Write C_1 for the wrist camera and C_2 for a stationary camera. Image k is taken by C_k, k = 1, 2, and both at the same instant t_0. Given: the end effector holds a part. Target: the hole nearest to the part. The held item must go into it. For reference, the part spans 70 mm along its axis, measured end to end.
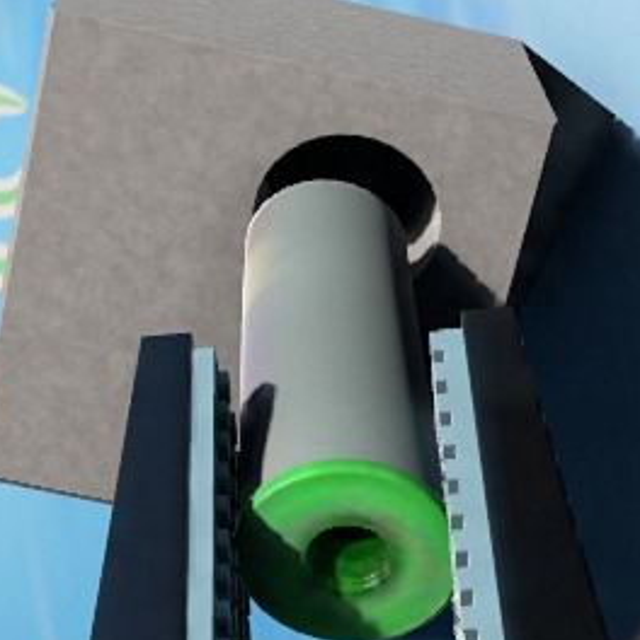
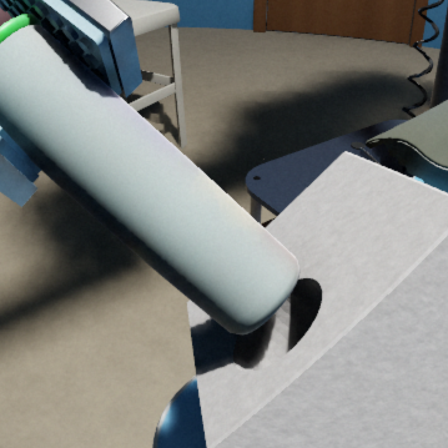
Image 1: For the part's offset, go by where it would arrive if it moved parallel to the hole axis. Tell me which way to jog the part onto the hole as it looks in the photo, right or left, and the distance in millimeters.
Right, 3 millimeters

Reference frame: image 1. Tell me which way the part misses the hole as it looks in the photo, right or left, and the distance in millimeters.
Left, 3 millimeters

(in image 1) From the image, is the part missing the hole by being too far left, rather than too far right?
Yes

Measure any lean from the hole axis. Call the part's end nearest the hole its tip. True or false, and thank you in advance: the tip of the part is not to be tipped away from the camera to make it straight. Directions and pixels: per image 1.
False

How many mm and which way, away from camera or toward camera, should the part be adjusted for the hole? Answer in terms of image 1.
2 mm toward the camera.

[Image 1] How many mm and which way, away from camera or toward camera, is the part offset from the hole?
2 mm away from the camera.
